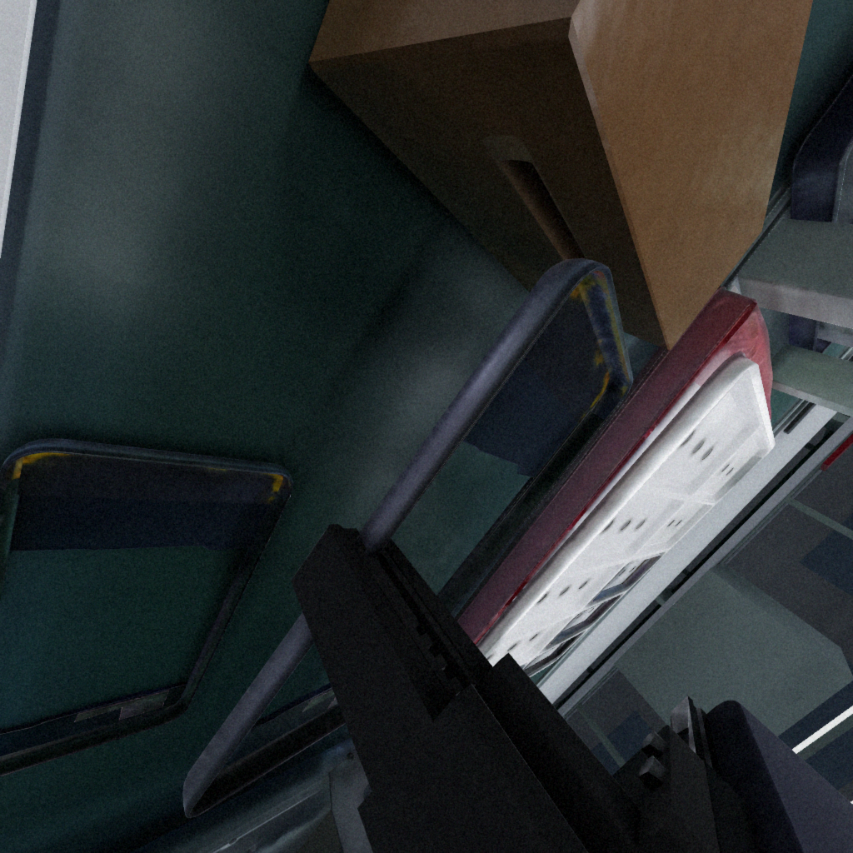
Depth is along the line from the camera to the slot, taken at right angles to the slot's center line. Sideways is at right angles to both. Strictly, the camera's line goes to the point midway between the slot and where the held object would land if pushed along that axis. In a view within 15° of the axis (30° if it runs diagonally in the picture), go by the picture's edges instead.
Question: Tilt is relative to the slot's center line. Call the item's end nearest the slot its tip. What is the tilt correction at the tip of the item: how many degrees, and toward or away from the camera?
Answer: 7° toward the camera
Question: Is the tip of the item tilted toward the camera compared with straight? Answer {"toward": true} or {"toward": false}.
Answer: {"toward": false}
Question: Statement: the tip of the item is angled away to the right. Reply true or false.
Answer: true
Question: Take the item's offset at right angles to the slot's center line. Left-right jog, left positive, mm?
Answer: 18 mm
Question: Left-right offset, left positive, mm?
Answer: -18 mm
